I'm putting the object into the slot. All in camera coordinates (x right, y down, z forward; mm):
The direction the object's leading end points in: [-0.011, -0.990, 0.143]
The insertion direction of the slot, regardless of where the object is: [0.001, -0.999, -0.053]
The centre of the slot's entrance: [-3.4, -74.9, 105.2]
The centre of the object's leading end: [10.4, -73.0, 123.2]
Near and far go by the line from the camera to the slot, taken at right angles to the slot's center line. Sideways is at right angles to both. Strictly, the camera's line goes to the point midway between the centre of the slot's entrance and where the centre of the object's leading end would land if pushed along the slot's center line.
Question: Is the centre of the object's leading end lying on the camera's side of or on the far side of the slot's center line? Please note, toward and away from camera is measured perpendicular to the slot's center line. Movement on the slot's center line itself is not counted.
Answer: far side
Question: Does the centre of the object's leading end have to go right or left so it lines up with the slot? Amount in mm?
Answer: left, 13 mm
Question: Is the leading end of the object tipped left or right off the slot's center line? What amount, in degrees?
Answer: left, 1°
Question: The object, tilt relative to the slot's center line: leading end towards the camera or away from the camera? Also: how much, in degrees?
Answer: away, 11°
